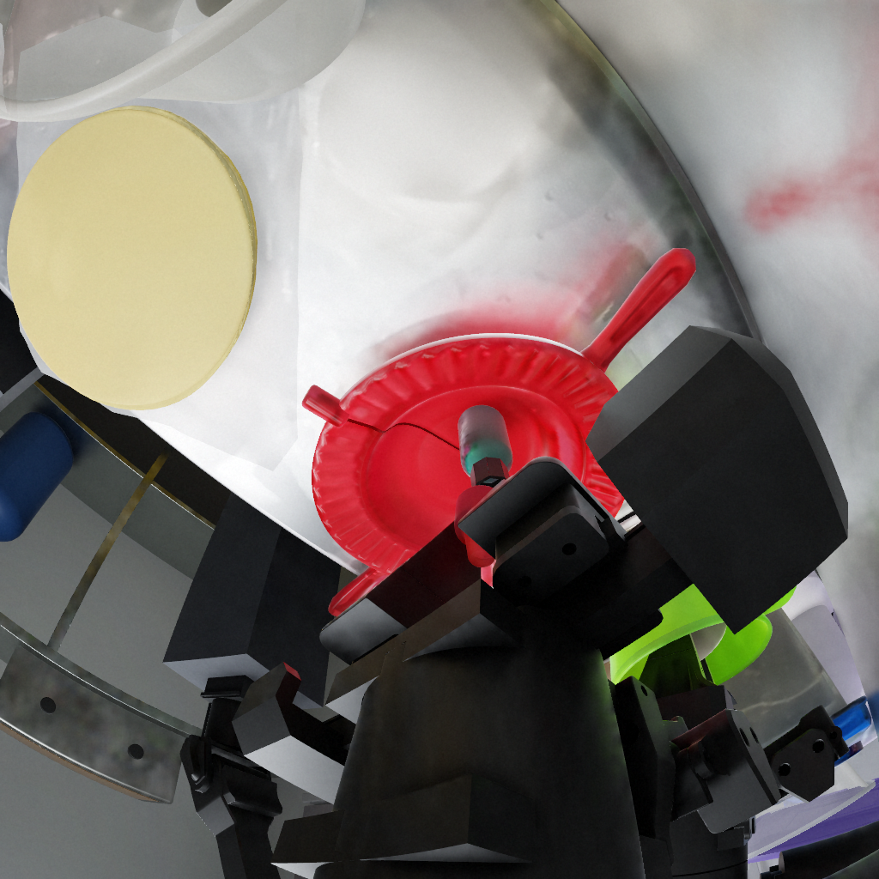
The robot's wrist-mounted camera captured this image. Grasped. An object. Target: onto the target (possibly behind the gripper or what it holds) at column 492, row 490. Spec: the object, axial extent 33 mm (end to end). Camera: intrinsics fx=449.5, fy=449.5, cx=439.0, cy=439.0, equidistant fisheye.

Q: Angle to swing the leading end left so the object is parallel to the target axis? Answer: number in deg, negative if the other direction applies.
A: 3
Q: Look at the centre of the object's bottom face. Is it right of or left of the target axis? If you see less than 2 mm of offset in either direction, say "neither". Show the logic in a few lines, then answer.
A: Leading end at (482, 506), target at (492, 490)
Gap along the axis ≈ 9.7 mm
Pushed straight on, it lands at (479, 490)
Its miss has a component of 12.8 px left
Scale that way ≈ 2.35 px/mm
Offset = 12.8 / 2.35 = 5.4 mm
=> left
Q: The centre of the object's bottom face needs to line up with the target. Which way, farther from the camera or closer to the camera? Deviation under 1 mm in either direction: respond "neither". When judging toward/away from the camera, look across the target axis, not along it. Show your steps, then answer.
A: Leading end at (482, 506), target at (492, 490)
Gap along the axis ≈ 9.7 mm
Pushed straight on, it lands at (479, 490)
Its miss has a component of 2.4 px closer to the camera
Scale that way ≈ 1.76 px/mm
Offset = 2.4 / 1.76 = 1.4 mm
=> farther
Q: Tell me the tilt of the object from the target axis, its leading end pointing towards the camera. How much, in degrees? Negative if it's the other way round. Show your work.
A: If it were straight, the object would be seen about 43° from end-on
It's seen about 32° from end-on
Its back end leans 43 - 32 = 11° closer to the camera, so its leading end points farther from the camera
=> -11
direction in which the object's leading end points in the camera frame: [0.06, -0.40, 0.91]
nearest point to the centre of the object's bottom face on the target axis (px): (495, 506)
